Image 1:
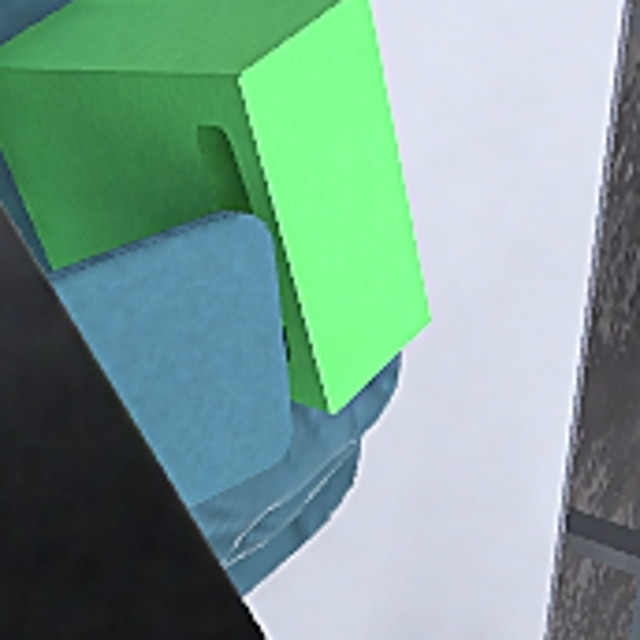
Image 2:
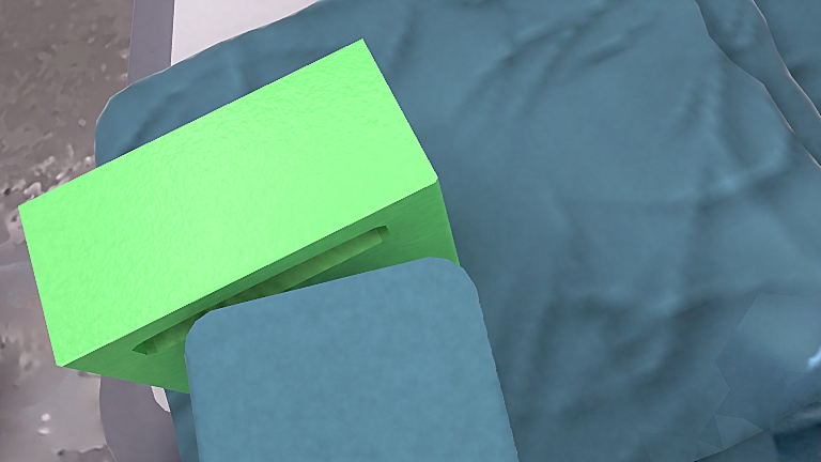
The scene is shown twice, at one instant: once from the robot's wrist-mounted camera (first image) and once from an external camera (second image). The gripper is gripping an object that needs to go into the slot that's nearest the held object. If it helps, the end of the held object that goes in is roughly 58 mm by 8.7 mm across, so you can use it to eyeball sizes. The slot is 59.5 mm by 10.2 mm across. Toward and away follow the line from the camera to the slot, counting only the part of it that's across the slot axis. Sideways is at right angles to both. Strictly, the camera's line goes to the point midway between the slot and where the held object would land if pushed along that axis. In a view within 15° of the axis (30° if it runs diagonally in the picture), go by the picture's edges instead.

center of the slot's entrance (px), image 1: [247, 250]
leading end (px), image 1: [272, 334]
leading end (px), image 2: [322, 286]
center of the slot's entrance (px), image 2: [264, 290]
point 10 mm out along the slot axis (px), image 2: [280, 332]
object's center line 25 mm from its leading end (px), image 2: [347, 415]
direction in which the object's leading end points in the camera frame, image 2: [-0.22, -0.95, 0.23]
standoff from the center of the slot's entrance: 9 mm
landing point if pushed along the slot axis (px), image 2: [306, 247]
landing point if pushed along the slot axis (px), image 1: [299, 310]
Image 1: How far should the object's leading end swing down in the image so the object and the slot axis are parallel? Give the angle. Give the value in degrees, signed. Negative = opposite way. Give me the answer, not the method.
-15
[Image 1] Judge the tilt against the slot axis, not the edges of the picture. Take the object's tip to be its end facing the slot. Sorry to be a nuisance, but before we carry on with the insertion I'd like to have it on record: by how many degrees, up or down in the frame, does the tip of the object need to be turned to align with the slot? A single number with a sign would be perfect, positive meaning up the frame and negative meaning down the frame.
+15°
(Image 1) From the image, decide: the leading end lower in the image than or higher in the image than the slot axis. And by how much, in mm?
lower, 17 mm
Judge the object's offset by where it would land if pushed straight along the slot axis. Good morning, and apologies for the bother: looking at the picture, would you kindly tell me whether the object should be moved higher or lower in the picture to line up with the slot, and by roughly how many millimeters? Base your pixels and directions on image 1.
Higher, by 17 mm
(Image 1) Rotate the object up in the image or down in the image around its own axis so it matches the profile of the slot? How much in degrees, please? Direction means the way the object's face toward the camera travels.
down, 3°
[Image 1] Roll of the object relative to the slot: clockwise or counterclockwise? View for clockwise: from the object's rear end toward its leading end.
counterclockwise
